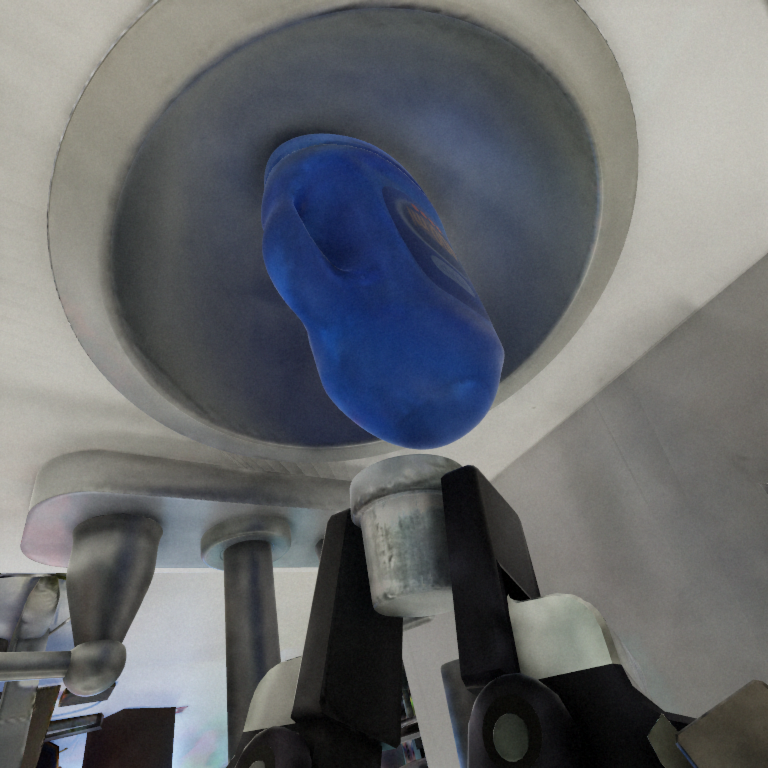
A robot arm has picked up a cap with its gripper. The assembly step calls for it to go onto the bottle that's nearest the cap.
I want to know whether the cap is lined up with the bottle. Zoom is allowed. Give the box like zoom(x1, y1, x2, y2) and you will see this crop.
zoom(260, 330, 610, 680)
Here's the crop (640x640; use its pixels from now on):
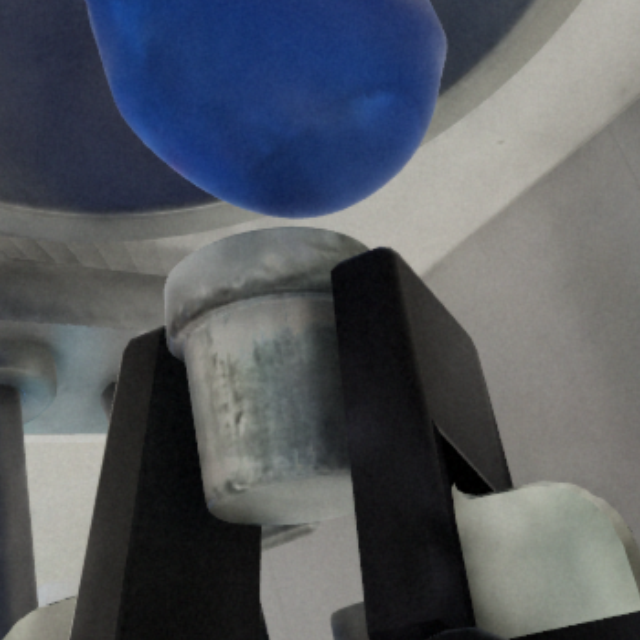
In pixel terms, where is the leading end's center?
[271, 281]
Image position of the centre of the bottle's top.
[317, 177]
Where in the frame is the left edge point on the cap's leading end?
[168, 301]
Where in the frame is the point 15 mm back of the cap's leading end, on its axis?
[288, 408]
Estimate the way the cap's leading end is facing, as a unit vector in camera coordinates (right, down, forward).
[-0.09, -0.76, 0.64]
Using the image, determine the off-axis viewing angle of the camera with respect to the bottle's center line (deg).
57
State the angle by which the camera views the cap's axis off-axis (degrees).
63
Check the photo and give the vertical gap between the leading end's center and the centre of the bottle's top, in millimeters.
10
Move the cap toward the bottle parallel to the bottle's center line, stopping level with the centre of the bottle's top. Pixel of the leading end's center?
[248, 210]
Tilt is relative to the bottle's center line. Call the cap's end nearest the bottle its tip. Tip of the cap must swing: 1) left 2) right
1
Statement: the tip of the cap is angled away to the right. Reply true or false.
true
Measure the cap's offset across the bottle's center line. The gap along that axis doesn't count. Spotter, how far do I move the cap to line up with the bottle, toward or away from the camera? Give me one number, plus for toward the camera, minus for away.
+2 mm
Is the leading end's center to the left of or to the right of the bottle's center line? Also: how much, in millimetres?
10 mm left
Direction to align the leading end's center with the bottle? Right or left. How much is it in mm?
10 mm right
